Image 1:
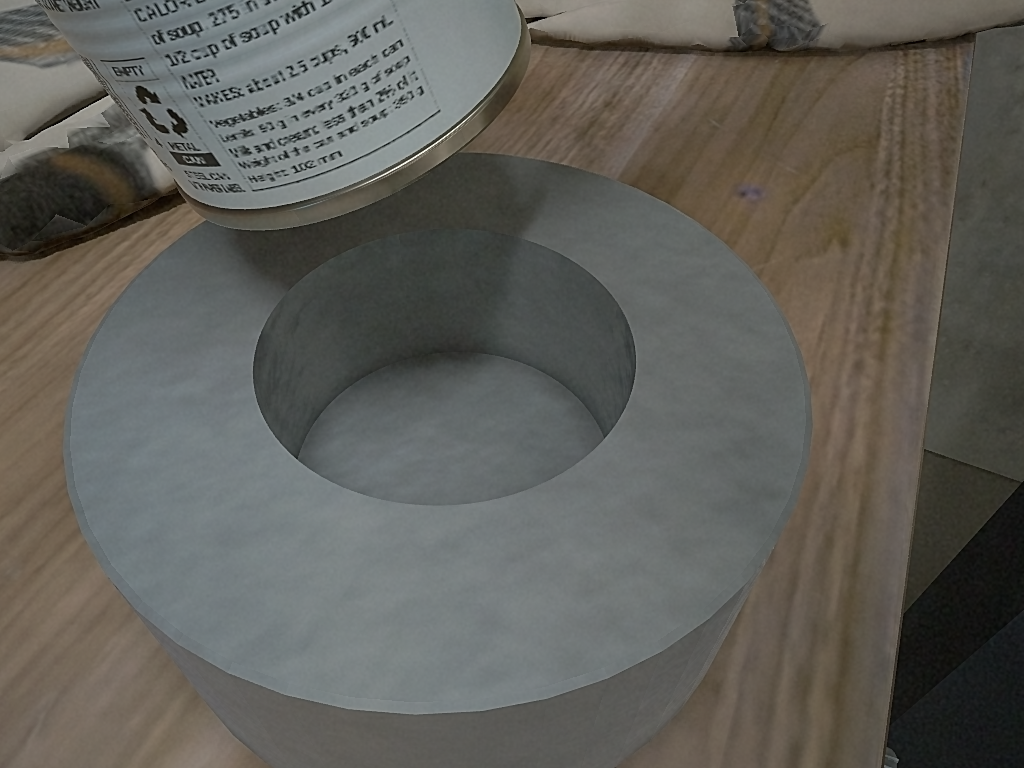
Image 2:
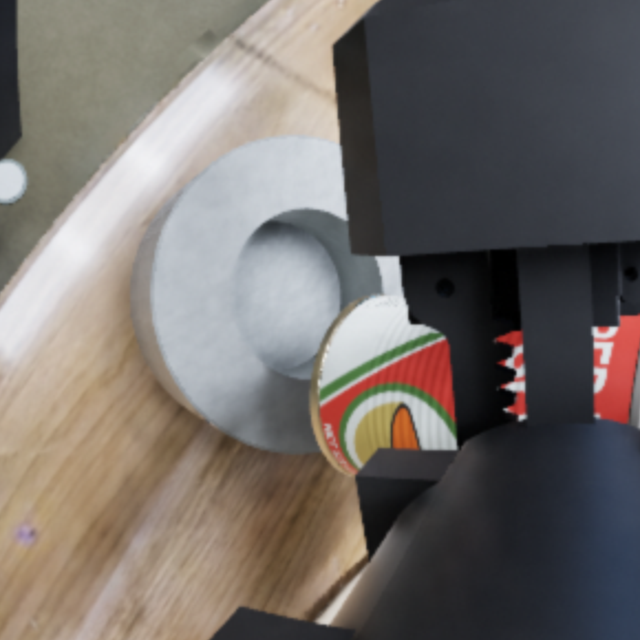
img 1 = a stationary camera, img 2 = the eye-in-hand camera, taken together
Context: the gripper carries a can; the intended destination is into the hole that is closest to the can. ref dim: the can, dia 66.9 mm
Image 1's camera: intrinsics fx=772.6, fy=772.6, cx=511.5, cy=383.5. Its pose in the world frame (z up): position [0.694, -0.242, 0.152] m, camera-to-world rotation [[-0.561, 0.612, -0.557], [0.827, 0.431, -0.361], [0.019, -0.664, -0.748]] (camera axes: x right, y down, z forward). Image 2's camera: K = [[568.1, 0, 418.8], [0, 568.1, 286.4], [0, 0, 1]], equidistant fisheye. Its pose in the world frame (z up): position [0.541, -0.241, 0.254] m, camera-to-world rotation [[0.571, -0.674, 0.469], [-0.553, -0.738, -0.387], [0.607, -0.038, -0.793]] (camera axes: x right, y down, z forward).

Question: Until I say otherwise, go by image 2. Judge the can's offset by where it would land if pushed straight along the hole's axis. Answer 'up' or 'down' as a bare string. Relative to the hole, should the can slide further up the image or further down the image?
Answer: up

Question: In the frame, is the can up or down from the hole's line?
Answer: It's down from the line in the frame.

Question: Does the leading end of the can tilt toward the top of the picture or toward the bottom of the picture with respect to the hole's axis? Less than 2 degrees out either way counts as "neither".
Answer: neither

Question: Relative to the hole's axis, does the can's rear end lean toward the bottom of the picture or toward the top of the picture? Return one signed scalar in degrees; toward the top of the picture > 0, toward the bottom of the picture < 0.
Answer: -1

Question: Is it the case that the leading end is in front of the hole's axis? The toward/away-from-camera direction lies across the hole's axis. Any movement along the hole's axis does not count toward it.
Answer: no

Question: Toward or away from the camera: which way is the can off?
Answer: Away from the camera

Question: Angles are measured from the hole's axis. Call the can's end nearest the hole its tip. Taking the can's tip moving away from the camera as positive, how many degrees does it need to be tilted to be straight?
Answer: 19°

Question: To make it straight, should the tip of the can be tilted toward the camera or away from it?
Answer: The tip should be tilted 19° away from the camera.

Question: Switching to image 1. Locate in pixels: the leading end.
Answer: x=352, y=103

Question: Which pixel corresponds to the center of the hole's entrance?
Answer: x=446, y=344

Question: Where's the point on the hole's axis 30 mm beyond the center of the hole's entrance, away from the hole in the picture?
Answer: x=438, y=204

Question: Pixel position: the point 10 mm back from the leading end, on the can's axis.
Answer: x=325, y=51

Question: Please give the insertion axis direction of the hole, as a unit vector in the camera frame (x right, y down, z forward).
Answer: [-0.02, 0.66, 0.75]

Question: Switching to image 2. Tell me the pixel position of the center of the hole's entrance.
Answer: x=312, y=293

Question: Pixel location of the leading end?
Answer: x=374, y=386

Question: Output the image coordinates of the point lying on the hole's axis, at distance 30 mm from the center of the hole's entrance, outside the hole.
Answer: x=350, y=290

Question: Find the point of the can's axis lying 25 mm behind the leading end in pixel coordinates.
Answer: x=432, y=394

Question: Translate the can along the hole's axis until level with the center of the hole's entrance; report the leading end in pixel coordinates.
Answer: x=335, y=379

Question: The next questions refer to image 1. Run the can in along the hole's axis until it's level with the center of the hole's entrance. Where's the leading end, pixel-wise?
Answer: x=371, y=234

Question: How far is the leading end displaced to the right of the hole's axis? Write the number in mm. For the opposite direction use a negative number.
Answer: -12.1

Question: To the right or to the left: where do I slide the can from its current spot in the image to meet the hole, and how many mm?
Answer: To the right, 12.1 mm

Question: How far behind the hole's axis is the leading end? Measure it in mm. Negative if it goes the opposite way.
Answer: 33.9
